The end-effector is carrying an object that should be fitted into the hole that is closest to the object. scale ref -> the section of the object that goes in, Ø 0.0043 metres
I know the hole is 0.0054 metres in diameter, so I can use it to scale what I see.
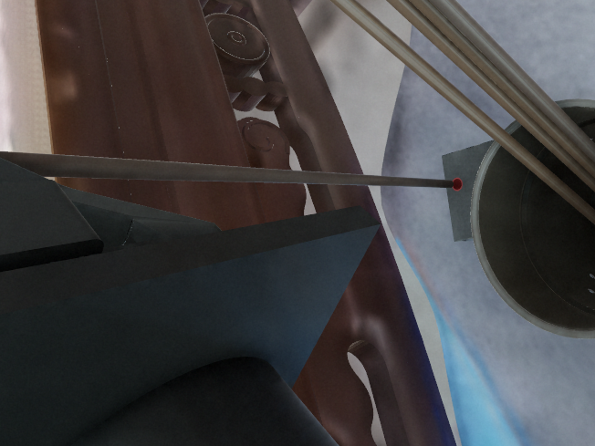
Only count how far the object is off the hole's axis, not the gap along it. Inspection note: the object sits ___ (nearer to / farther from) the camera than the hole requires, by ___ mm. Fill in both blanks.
Nearer to, 2.7 mm
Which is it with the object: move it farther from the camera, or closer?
Move it farther from the camera, 2.7 mm.
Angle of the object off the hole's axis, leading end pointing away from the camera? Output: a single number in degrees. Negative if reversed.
0
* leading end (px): (451, 184)
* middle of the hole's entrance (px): (457, 184)
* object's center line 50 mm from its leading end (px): (378, 180)
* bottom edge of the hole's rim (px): (456, 189)
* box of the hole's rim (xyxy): [452, 178, 461, 189]
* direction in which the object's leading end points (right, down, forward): [0.72, 0.07, 0.70]
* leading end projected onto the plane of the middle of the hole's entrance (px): (461, 184)
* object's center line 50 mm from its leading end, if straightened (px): (378, 179)
